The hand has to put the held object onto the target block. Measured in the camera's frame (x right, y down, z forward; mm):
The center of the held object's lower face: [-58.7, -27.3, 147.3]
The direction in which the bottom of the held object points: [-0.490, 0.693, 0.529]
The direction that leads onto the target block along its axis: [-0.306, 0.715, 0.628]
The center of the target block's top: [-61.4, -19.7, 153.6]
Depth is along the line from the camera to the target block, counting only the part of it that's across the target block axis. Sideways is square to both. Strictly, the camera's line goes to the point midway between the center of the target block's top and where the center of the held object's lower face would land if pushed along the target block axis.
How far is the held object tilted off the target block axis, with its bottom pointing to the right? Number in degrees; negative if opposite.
-12.0

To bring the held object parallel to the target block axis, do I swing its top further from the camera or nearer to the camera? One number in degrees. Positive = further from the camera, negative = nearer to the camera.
-0.6

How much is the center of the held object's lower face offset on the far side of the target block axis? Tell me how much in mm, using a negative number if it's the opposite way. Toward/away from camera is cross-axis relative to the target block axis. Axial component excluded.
+0.3
